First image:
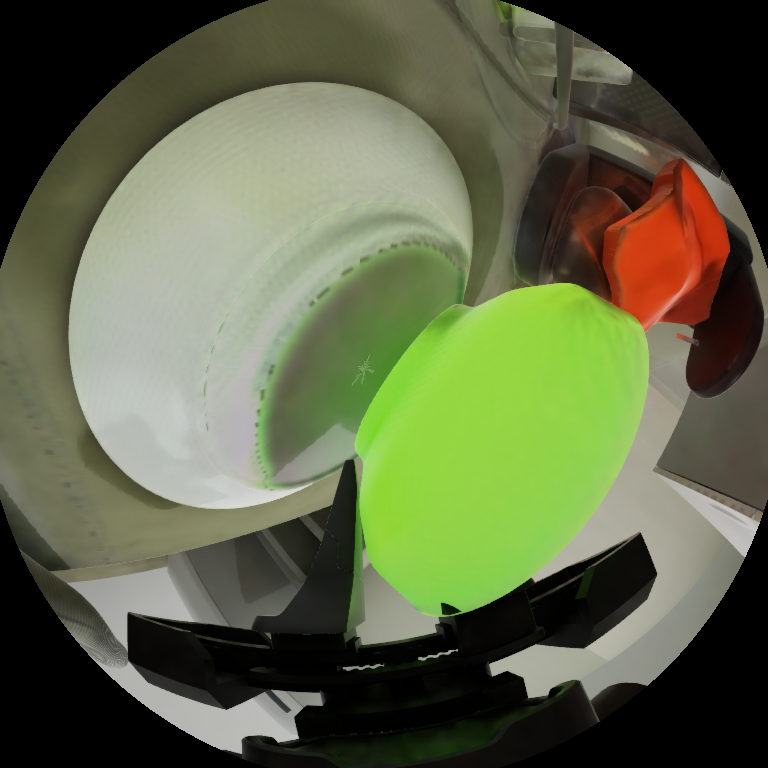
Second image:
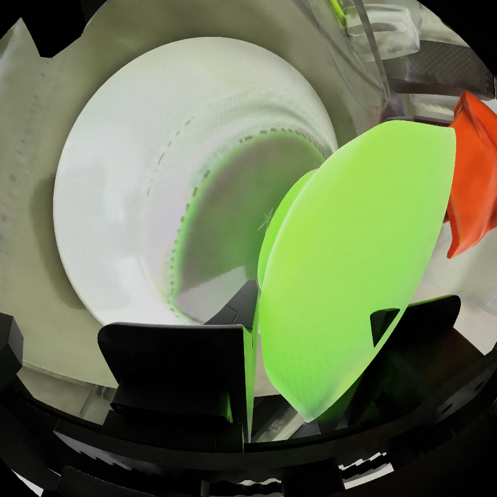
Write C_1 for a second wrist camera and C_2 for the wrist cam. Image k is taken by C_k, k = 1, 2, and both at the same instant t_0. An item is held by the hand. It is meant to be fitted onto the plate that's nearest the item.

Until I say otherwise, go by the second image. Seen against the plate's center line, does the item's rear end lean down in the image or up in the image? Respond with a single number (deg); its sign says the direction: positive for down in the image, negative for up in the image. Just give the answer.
5
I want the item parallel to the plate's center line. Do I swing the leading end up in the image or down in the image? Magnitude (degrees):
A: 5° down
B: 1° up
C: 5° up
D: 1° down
A
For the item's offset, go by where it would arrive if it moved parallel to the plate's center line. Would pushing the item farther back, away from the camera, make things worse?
Yes
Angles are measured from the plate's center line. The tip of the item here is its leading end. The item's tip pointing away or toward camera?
toward
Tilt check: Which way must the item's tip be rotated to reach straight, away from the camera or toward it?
The tip must be rotated 10° away from the camera.
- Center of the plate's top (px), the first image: (368, 371)
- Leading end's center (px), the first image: (413, 381)
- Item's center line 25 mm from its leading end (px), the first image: (455, 411)
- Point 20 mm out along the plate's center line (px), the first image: (401, 398)
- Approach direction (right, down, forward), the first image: [-0.70, -0.56, 0.45]
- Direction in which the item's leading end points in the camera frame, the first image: [-0.78, -0.57, 0.27]
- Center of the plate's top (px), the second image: (271, 220)
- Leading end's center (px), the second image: (305, 236)
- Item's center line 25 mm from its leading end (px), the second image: (341, 254)
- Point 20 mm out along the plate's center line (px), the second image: (298, 230)
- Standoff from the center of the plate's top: 12 mm
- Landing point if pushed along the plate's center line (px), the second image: (290, 231)
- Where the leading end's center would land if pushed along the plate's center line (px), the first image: (394, 367)
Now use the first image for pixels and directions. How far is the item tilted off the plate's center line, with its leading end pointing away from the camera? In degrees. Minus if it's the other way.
-11
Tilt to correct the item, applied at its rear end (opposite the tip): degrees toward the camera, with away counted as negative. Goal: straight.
11°
